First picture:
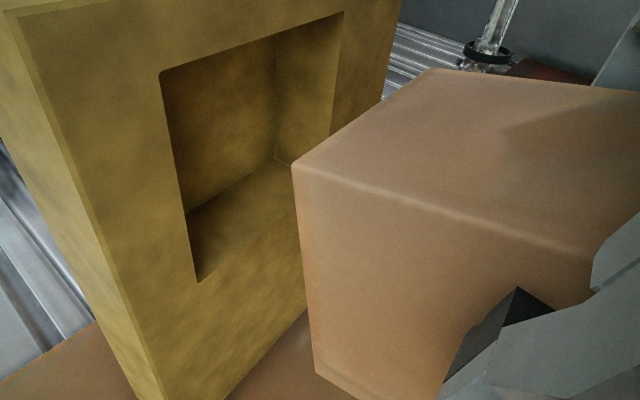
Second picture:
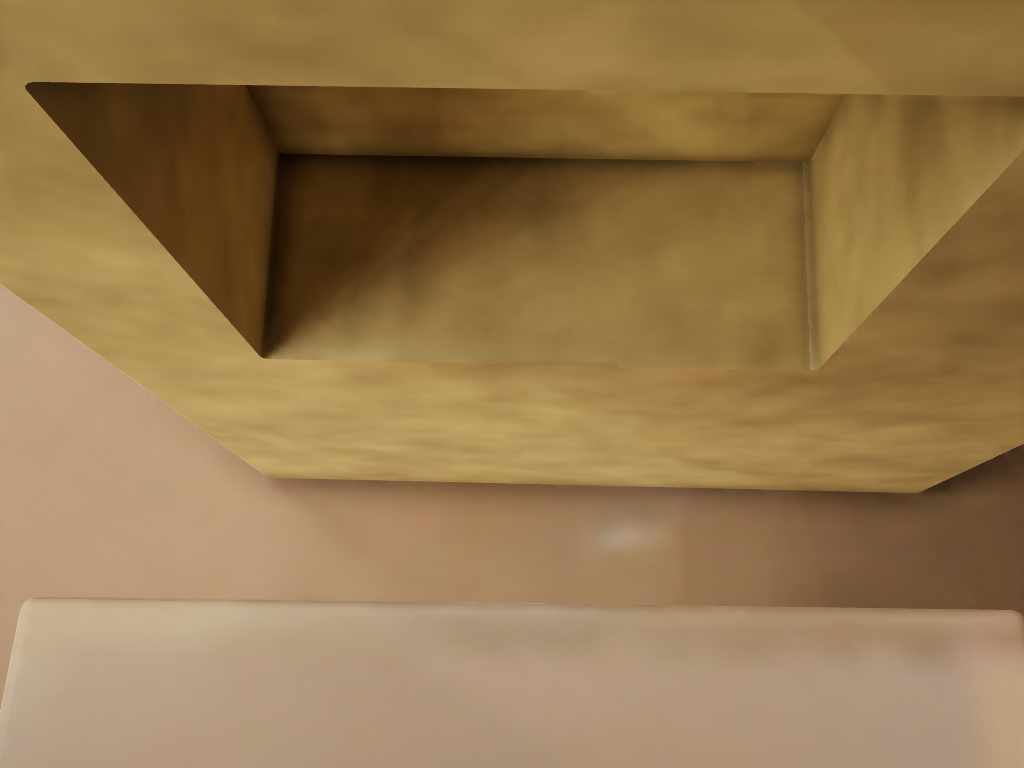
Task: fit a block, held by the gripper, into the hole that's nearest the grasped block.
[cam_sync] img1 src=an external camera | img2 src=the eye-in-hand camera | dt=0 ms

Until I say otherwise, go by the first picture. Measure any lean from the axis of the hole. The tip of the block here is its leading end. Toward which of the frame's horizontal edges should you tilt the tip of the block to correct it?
Toward the top edge

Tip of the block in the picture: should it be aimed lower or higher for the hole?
higher

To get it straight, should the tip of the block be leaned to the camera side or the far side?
Lean it 7° to the camera side.

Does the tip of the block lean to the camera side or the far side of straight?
It leans to the far side, by 7°.

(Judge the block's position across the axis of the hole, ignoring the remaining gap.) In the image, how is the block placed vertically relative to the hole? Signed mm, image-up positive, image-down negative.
-3 mm

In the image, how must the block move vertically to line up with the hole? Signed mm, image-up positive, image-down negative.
+3 mm

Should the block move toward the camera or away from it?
toward

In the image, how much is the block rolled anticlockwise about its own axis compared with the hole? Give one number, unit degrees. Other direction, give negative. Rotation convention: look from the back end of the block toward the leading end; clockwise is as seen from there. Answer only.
0
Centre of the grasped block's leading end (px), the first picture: [372, 215]
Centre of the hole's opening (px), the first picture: [270, 148]
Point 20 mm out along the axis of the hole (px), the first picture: [328, 178]
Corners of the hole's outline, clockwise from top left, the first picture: [157, 72], [344, 10], [322, 183], [197, 284]
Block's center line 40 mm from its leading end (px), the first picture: [547, 276]
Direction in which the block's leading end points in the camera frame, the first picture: [-0.82, -0.28, 0.50]
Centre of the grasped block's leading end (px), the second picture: [522, 692]
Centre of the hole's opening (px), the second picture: [538, 269]
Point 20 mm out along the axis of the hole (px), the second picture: [533, 504]
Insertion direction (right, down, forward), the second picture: [0.03, -0.97, 0.24]
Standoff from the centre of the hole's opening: 35 mm
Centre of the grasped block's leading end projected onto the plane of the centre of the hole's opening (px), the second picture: [531, 284]
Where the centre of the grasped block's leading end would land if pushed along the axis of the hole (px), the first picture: [269, 160]

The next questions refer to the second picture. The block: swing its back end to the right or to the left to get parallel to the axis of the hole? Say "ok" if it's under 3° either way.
ok

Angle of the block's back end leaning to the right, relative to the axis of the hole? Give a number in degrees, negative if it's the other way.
+1

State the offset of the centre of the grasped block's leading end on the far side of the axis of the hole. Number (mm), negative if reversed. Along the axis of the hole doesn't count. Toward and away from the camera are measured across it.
+4

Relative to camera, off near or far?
Far
